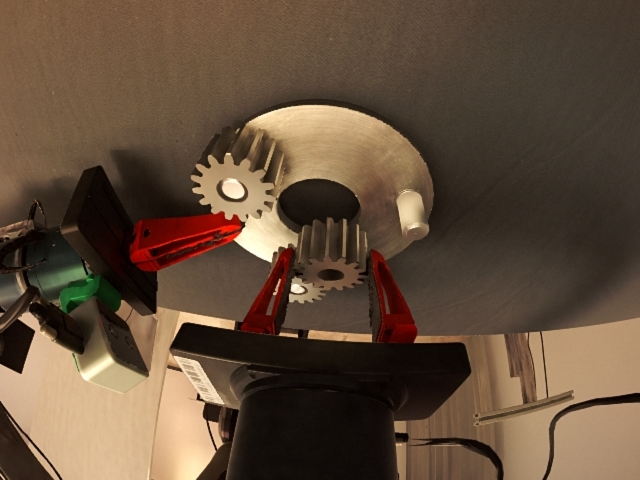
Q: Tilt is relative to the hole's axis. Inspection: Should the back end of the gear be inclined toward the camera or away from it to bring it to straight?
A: The back end should be inclined 4° toward the camera.
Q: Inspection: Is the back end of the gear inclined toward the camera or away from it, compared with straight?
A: The back end is inclined 4° away from the camera.
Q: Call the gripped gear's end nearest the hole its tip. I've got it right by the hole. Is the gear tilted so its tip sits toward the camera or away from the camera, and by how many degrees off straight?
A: Tip toward the camera, 4°
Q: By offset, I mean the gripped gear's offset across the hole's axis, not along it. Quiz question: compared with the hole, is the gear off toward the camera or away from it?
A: Away from it
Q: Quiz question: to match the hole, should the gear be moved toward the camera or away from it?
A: Toward it
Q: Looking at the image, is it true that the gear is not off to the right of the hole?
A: No
